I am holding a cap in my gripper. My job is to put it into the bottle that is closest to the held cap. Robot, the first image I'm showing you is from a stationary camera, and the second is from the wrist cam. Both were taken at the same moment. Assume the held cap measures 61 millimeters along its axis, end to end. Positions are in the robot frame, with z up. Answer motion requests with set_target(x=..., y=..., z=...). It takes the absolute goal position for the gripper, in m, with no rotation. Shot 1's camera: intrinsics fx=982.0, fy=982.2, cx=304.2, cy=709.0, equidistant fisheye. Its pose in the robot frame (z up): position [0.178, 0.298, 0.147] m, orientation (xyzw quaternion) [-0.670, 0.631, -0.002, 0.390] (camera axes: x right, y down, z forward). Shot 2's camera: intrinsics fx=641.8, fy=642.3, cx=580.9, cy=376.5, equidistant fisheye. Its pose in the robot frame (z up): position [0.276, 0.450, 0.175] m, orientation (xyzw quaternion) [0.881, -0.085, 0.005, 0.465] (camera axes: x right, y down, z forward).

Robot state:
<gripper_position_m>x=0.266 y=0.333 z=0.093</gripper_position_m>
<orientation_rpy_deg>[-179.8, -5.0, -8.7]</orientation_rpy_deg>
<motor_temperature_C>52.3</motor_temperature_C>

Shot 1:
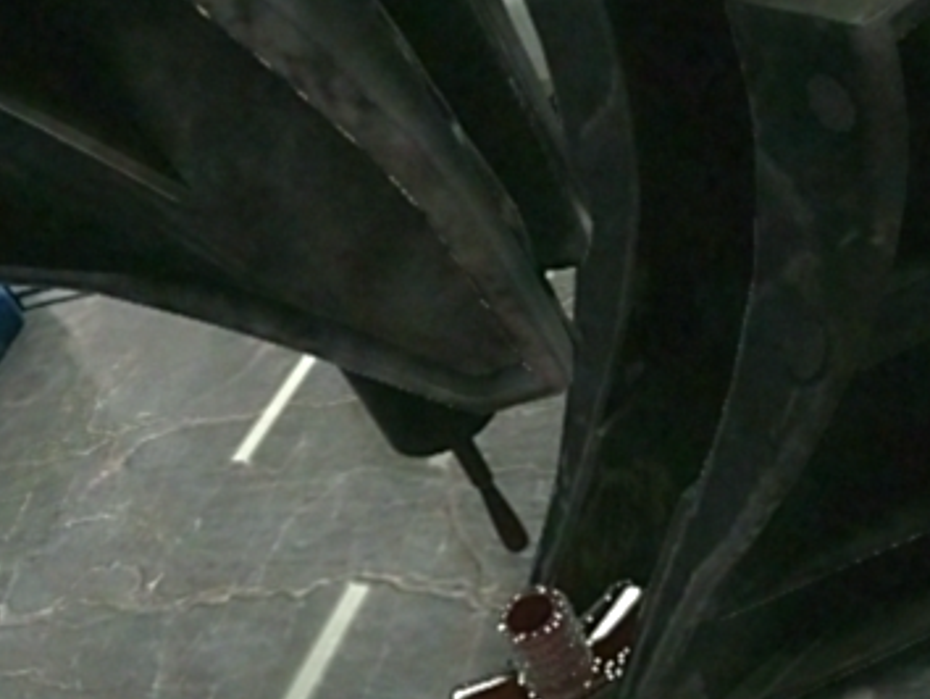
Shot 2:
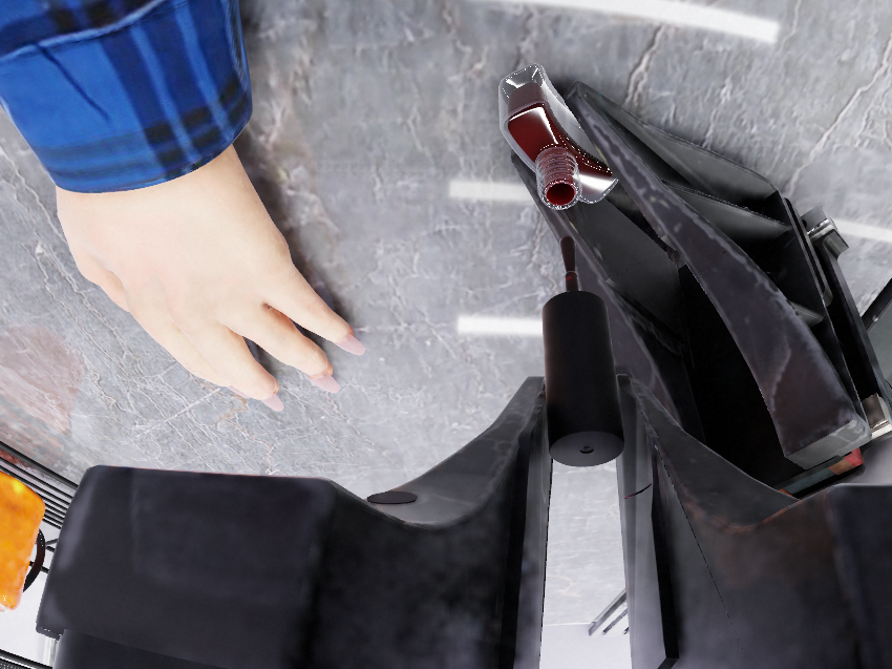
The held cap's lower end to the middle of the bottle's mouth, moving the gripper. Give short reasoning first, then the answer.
Now at x=0.266 y=0.333 z=0.093
Move by x=0.000 y=0.003 z=-0.014
x: 0.266 + 0.000 = 0.266
y: 0.333 + 0.003 = 0.336
z: 0.093 - 0.014 = 0.079
Final answer: set_target(x=0.266, y=0.336, z=0.079)
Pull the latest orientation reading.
[-179.8, -5.0, -8.7]
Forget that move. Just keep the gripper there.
set_target(x=0.266, y=0.333, z=0.093)
